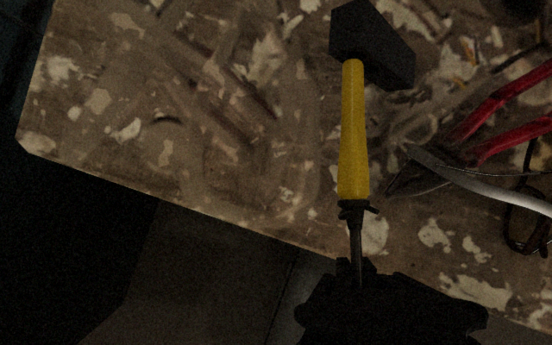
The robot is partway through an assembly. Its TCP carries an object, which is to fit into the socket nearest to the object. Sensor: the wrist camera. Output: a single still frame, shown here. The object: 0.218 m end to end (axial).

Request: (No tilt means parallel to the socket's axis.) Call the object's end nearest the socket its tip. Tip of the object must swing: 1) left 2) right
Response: 2
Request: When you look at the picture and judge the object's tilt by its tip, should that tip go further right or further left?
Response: The tip should go further right.
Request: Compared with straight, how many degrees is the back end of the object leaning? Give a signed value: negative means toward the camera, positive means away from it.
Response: -3°
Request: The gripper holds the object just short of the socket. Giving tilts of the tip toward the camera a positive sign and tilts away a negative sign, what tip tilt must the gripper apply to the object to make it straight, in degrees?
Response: +3°
